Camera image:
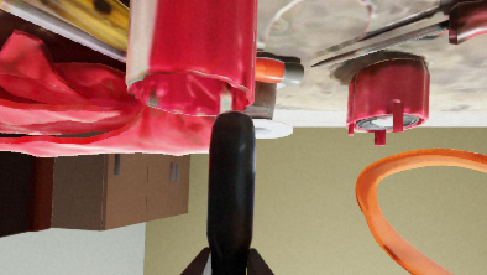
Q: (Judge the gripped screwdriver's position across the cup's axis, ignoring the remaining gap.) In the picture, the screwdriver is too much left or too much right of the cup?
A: Too much right
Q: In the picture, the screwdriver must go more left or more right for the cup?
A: More left
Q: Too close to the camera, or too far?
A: Too far.
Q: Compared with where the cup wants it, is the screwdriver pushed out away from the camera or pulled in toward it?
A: Pushed out
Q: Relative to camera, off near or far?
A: Far
